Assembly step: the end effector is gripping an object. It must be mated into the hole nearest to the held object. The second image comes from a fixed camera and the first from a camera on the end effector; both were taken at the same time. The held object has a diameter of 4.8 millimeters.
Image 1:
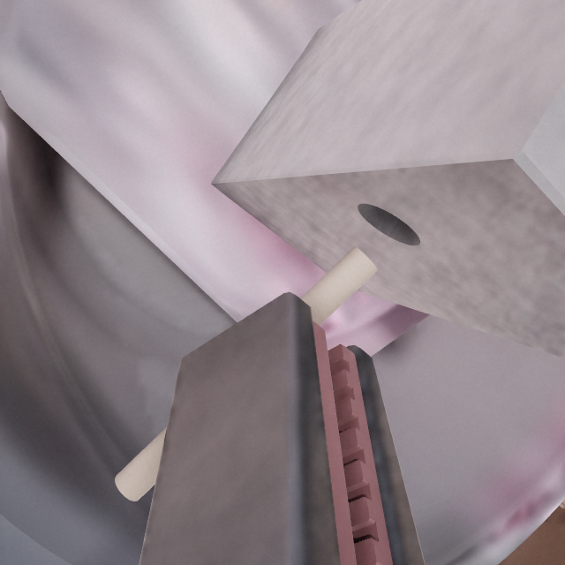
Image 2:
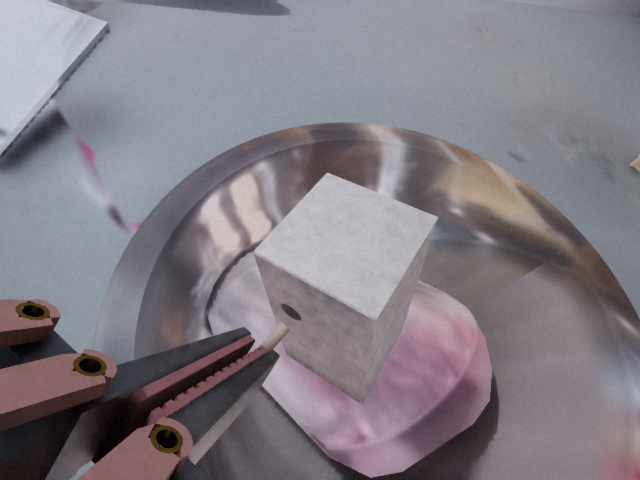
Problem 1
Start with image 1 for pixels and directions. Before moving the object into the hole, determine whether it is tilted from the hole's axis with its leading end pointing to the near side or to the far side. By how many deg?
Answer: 5° to the near side
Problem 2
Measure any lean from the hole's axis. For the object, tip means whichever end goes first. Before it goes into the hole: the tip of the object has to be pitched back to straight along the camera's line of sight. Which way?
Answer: Away from the lens
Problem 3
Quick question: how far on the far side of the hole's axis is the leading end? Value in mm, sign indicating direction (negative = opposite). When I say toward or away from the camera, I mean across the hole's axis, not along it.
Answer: 2
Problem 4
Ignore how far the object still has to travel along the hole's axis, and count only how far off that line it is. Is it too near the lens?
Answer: No
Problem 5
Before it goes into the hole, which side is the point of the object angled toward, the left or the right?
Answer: It's angled toward the right.
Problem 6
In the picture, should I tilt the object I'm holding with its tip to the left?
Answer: Yes
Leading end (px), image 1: (365, 258)
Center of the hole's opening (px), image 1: (388, 225)
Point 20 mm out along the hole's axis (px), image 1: (310, 344)
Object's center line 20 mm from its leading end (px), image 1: (265, 354)
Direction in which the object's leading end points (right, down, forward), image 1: [0.72, -0.69, -0.02]
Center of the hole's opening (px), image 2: (290, 312)
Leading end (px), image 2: (285, 326)
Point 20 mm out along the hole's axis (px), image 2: (258, 353)
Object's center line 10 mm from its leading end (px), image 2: (267, 345)
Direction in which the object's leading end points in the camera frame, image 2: [0.65, -0.70, 0.28]
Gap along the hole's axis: 5 mm
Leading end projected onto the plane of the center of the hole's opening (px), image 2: (293, 315)
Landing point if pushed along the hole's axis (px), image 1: (385, 228)
